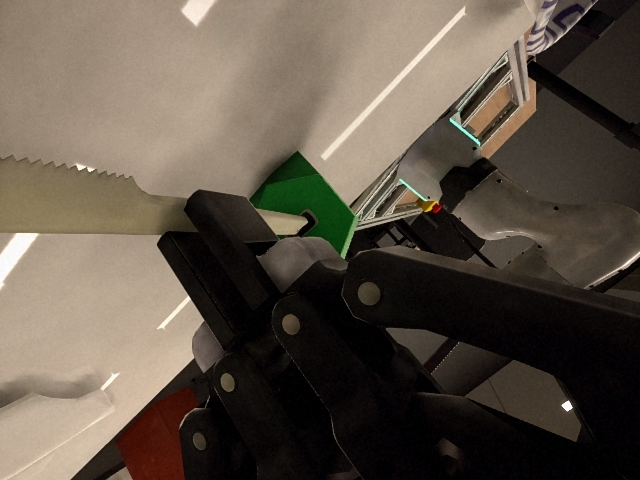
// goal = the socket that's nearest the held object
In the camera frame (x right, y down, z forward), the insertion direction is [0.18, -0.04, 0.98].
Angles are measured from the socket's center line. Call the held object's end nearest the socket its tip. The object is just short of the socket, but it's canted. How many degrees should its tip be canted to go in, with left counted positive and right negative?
+15°

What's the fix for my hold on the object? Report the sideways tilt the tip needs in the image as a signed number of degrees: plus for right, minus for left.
-15°

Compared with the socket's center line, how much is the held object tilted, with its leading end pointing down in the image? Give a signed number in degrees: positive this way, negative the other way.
1

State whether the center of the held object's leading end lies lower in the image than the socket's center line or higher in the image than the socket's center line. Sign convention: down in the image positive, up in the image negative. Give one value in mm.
-0.4

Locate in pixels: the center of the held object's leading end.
(301, 225)

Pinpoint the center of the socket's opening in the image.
(300, 226)

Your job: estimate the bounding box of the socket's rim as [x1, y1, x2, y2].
[285, 211, 315, 241]

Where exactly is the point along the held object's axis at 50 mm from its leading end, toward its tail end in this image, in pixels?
(230, 220)

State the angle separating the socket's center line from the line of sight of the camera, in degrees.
14°

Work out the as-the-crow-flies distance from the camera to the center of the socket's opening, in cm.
15.4 cm

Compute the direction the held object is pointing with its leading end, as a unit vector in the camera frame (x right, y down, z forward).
[0.42, -0.01, 0.91]

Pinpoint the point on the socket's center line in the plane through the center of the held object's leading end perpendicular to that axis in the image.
(298, 226)

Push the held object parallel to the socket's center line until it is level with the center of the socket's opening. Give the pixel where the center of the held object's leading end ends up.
(303, 225)
